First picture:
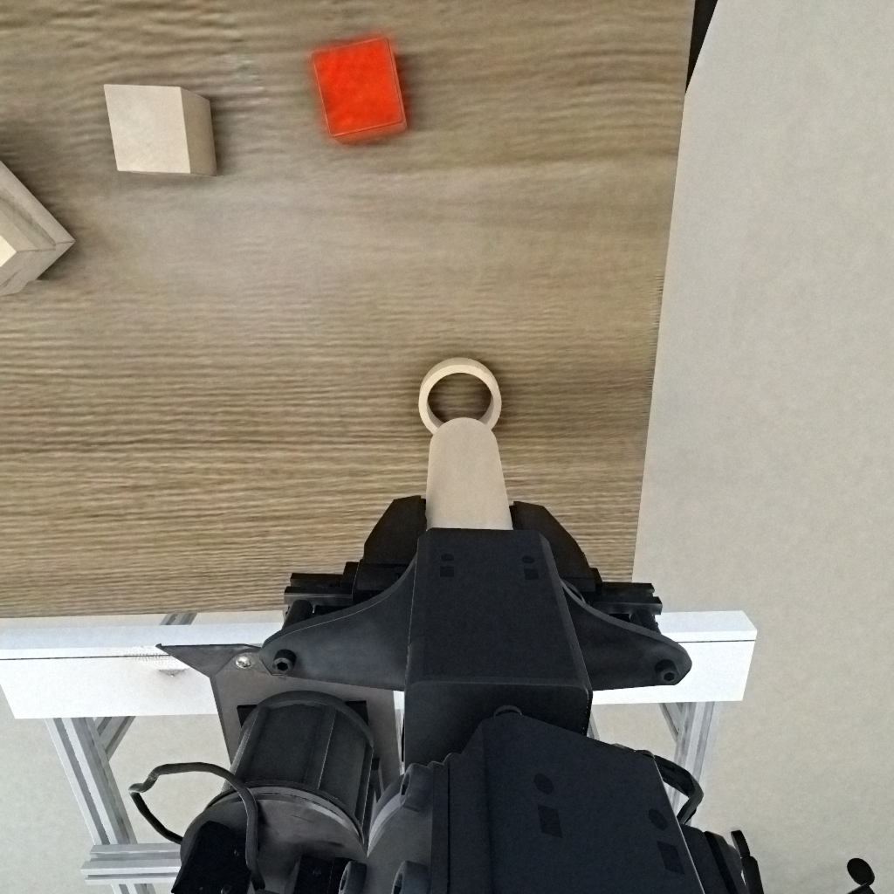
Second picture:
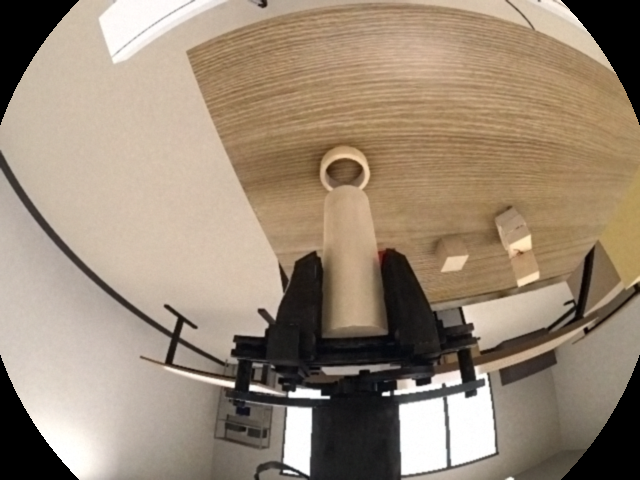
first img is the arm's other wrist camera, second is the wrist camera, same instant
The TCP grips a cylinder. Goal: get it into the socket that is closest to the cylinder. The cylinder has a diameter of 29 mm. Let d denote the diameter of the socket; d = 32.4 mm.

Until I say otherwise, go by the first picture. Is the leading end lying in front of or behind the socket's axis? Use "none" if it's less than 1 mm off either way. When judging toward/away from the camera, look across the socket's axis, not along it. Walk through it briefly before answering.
The first picture: leading end at (463, 449), socket at (460, 405)
The second picture: leading end at (346, 203), socket at (344, 175)
Let g be the gap along the axis, d the offset away from the first picture's camera, and s the offset to the right in the first picture
s ≈ -0.2 mm
In the first picture it looks 18.8 mm out along the axis: 0.32 g + 0.95 d = 18.8
In the second picture it looks 18.2 mm out along the axis: 0.53 g - 0.84 d + 0.1 s = 18.2
Solving: g = 42.9 mm, d = 5.4 mm
Answer: behind
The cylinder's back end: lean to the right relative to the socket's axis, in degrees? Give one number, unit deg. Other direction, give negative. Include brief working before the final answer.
Leading end at (463, 449)
50 mm back along its center line: (466, 507)
If it were straight, that would be at (468, 505)
The difference has a component of 1.8 px to the left
At about 2.88 px/mm, that's 1.8 / 2.88 = 0.6 mm
Its back end leans asin(0.6 / 50) = 1° that way, so its leading end points to the right
Answer: -1
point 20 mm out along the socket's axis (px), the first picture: (461, 419)
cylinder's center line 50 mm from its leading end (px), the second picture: (351, 263)
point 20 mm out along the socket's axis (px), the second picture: (346, 189)
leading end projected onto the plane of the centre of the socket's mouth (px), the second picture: (344, 170)
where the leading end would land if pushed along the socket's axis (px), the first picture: (460, 415)
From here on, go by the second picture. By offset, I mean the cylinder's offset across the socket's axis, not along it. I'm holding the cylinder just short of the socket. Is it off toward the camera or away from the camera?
It's off toward the camera.
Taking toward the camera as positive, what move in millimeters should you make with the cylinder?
-5.4 mm
